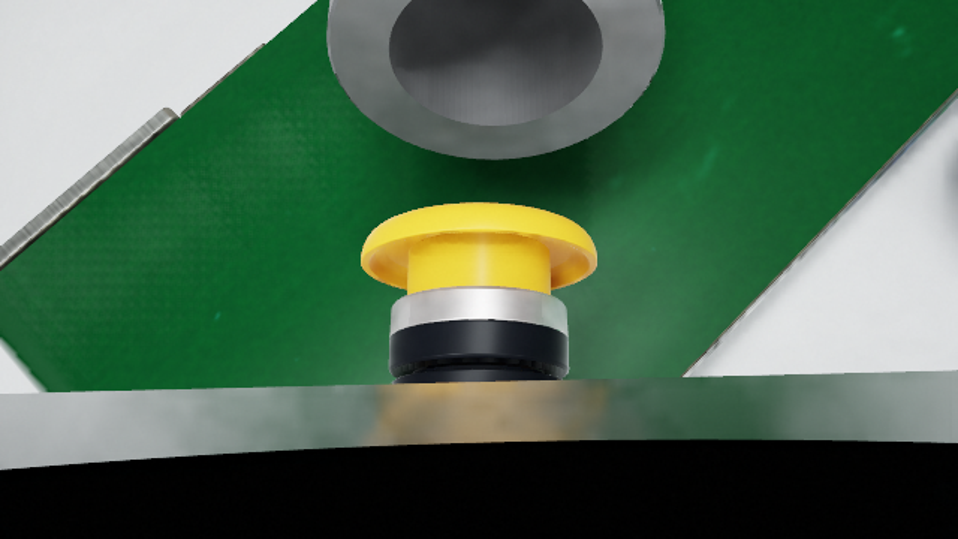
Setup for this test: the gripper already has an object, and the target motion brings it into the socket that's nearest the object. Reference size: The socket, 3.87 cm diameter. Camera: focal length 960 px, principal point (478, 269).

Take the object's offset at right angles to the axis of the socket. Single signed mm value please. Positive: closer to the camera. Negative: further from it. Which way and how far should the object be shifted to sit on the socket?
3.1
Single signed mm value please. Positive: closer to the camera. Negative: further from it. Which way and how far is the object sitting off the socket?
-3.1
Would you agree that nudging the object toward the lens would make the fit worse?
No
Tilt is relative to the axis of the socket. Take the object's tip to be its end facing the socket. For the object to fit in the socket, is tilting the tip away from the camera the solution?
Yes
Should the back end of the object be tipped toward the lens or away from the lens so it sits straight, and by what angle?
Toward the lens, 15.6°
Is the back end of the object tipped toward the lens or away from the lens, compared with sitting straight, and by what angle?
Away from the lens, 15.6°
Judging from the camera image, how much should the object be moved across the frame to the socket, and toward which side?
3.3 mm toward the right
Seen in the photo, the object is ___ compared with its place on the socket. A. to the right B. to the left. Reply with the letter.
B
